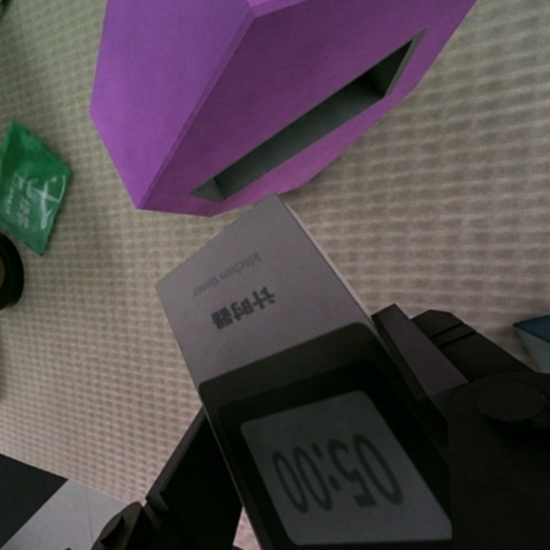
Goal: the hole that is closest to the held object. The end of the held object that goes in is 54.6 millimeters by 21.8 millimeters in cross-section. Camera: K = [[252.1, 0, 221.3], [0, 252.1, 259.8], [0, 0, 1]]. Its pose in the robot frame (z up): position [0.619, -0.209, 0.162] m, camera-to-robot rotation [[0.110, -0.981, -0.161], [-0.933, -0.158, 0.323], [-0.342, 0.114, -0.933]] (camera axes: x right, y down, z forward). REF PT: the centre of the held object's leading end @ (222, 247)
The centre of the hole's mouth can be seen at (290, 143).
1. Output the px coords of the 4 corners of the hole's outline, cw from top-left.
(195, 190), (414, 38), (383, 97), (224, 199)
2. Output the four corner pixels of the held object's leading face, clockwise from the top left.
(152, 283), (273, 189), (294, 210), (189, 285)
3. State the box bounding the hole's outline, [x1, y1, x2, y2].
[195, 38, 414, 199]
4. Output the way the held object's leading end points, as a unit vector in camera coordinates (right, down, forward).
[-0.42, -0.83, 0.36]
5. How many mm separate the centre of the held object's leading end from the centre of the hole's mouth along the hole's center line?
17 mm
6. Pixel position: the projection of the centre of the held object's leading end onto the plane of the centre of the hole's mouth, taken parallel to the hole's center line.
(202, 207)
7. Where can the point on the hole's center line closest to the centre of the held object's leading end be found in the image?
(317, 192)
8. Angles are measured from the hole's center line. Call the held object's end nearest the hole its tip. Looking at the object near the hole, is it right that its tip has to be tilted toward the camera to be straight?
Yes
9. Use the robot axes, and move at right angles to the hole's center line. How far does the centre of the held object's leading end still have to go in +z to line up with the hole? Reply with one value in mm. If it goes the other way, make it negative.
6
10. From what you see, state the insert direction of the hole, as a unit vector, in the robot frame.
[0.81, 0.58, 0.00]
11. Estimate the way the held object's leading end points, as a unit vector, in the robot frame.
[0.71, 0.64, -0.29]
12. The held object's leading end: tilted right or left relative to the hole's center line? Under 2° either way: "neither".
left
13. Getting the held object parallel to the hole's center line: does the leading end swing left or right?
right
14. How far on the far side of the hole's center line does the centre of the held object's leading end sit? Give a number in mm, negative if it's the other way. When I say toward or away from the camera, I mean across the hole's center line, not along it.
11
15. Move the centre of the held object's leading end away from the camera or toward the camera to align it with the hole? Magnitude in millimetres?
toward, 11 mm
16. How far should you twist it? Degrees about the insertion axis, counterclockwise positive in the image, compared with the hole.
-3
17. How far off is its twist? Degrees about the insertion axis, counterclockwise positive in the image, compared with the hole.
+3
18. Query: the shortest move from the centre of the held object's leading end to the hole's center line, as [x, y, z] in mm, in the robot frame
[21.1, -29.4, 5.6]
